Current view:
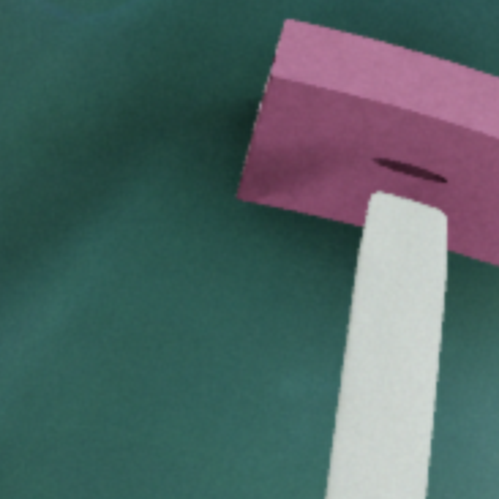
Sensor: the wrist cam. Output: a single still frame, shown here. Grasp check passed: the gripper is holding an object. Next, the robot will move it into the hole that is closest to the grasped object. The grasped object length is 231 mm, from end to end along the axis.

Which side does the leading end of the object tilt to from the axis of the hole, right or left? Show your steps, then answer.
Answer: Leading end at (409, 201)
50 mm back along its center line: (390, 381)
If it were straight, that would be at (399, 377)
The difference has a component of 8.1 px left
At about 5.62 px/mm, that's 8.1 / 5.62 = 1.4 mm
Its back end leans asin(1.4 / 50) = 2° that way, so its leading end points right
So: right
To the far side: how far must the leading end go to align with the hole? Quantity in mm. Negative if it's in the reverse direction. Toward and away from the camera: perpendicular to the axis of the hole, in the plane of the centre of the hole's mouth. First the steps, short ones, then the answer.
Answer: Leading end at (409, 201), hole at (409, 170)
Gap along the axis ≈ 24.0 mm
Pushed straight in, it lands at (413, 138)
Its miss has a component of 31.9 px to the near side
Scale that way ≈ 3.18 px/mm
Offset = 31.9 / 3.18 = 10.0 mm
So: 10.0
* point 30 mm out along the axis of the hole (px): (404, 251)
